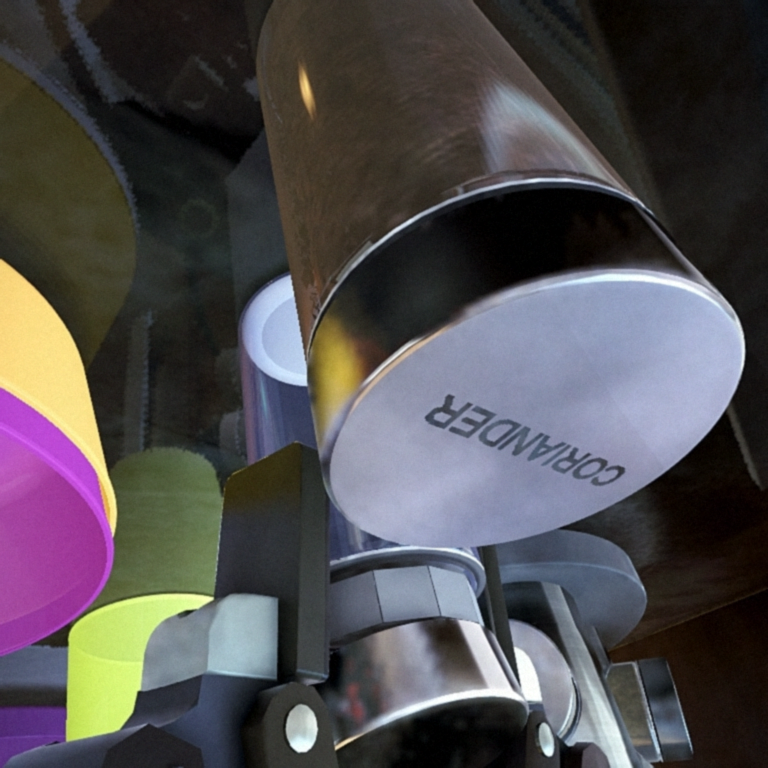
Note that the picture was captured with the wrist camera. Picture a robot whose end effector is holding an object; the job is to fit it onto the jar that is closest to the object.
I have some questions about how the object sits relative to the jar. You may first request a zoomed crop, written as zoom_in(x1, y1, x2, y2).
zoom_in(180, 388, 560, 768)
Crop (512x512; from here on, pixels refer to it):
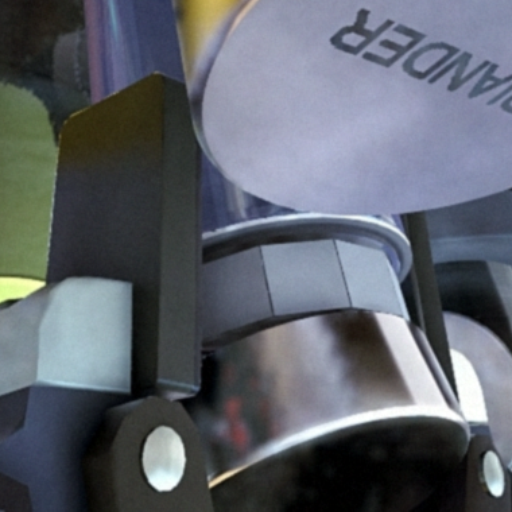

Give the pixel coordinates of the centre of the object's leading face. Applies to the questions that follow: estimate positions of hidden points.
[274, 409]

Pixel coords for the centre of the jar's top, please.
[278, 369]

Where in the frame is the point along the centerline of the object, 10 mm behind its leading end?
[300, 489]

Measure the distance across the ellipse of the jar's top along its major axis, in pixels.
283

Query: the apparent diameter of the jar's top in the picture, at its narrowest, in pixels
92

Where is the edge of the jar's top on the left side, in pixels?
[138, 402]

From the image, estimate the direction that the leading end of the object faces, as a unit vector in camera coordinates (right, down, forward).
[-0.32, -0.62, 0.71]

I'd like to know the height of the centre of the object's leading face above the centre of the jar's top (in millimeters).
4.7

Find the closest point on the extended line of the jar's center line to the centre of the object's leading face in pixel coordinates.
[286, 406]

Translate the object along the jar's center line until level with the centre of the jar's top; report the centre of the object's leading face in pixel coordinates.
[266, 372]

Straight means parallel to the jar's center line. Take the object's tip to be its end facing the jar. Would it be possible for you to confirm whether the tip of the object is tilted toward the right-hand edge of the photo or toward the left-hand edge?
It is tilted toward the left-hand edge.

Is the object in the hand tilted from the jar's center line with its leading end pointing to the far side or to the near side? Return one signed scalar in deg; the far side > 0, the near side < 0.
+7

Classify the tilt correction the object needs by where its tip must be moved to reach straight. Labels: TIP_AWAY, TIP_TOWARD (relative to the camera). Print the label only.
TIP_TOWARD
